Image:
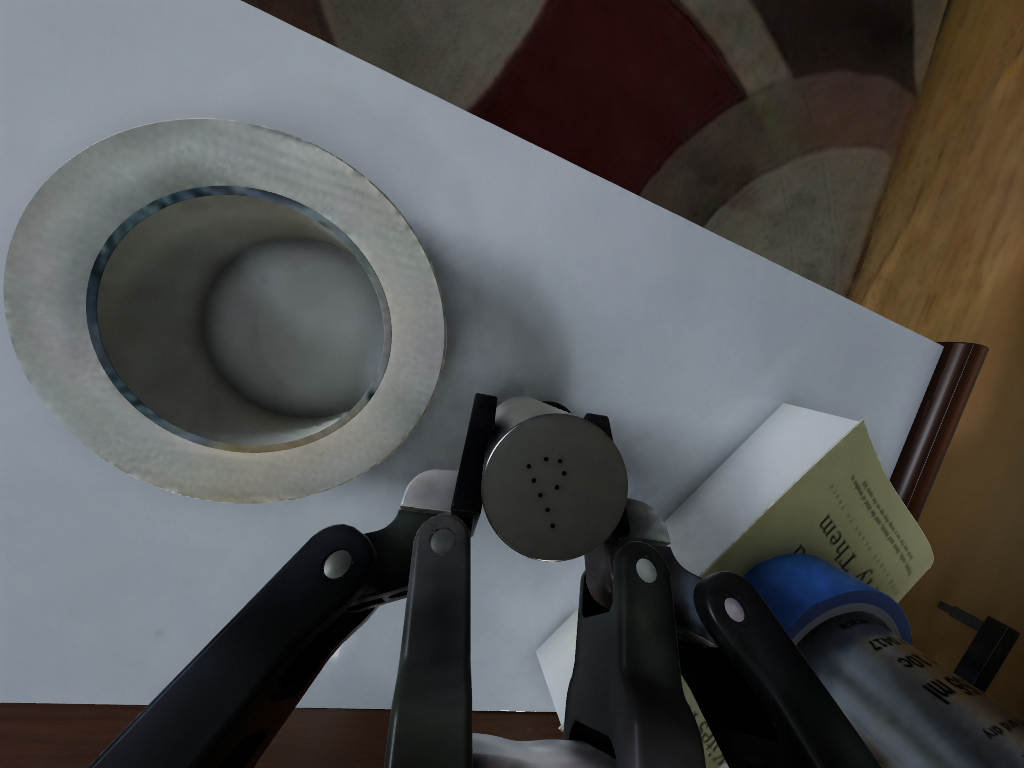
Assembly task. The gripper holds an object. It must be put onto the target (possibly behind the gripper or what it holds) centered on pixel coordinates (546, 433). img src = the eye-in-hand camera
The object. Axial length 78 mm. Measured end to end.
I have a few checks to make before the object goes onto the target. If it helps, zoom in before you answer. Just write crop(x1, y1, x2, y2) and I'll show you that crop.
crop(430, 380, 710, 660)
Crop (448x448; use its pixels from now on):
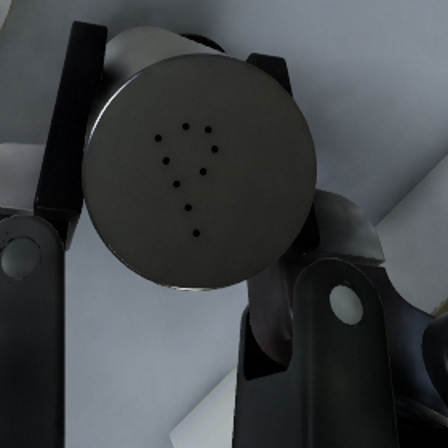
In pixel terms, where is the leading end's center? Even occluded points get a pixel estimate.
(146, 79)
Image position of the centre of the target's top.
(186, 84)
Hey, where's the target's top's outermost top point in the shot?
(187, 34)
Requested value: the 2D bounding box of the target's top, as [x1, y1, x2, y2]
[136, 34, 234, 134]
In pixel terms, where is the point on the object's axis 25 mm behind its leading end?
(156, 96)
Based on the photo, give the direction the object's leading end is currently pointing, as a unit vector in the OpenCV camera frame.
[-0.06, -0.01, 1.00]
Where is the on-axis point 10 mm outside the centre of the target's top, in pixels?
(197, 94)
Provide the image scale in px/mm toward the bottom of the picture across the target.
3.0
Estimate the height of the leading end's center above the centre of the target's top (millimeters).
8.4 mm
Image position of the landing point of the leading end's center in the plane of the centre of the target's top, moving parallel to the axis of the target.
(140, 72)
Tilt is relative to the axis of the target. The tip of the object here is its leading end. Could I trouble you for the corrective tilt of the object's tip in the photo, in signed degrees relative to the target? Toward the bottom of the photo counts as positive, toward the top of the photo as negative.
-7°
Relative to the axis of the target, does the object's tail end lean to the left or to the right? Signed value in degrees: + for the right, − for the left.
-8
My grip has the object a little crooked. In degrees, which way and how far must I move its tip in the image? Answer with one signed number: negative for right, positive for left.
8°
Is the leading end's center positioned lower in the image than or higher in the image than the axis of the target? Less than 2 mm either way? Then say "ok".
higher
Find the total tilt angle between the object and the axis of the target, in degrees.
11 degrees
